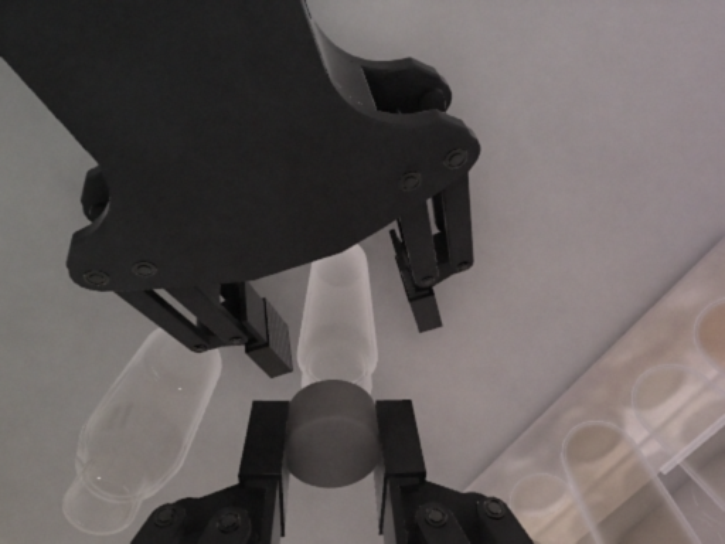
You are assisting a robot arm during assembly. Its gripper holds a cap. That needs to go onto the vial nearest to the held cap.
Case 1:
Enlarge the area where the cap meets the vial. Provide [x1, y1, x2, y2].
[240, 330, 410, 500]
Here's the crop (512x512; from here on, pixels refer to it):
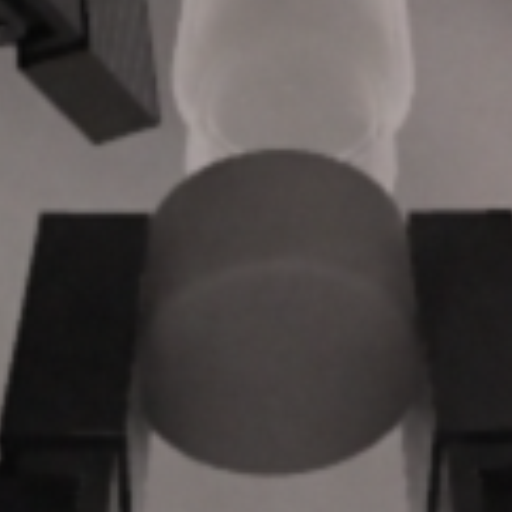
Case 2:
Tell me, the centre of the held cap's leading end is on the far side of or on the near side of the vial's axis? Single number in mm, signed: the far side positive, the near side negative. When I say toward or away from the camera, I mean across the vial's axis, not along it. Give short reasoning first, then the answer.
Leading end at (276, 251), vial at (291, 178)
Gap along the axis ≈ 2.7 mm
Pushed straight on, it lands at (276, 228)
Its miss has a component of 50.5 px to the far side
Scale that way ≈ 10.76 px/mm
Offset = 50.5 / 10.76 = 4.7 mm
Answer: 4.7
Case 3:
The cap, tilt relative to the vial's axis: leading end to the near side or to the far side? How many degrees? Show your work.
If it were straight, the cap would be seen about 39° from end-on
It's seen about 43° from end-on
Its back end leans 43 - 39 = 4° to the far side, so its leading end points to the near side
Answer: Near side, 4°
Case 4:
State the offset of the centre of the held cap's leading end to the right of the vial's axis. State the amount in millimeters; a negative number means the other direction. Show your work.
Leading end at (276, 251), vial at (291, 178)
Gap along the axis ≈ 2.7 mm
Pushed straight on, it lands at (276, 228)
Its miss has a component of 13.6 px left
Scale that way ≈ 13.03 px/mm
Offset = 13.6 / 13.03 = 1.0 mm
Answer: -1.0
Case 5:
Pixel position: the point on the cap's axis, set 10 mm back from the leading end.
(276, 353)
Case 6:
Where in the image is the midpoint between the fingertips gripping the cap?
(275, 297)
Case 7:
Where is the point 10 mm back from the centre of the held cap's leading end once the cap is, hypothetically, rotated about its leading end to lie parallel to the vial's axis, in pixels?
(273, 346)
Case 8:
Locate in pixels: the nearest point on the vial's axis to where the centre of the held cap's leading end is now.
(291, 200)
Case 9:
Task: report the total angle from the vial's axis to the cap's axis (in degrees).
4°
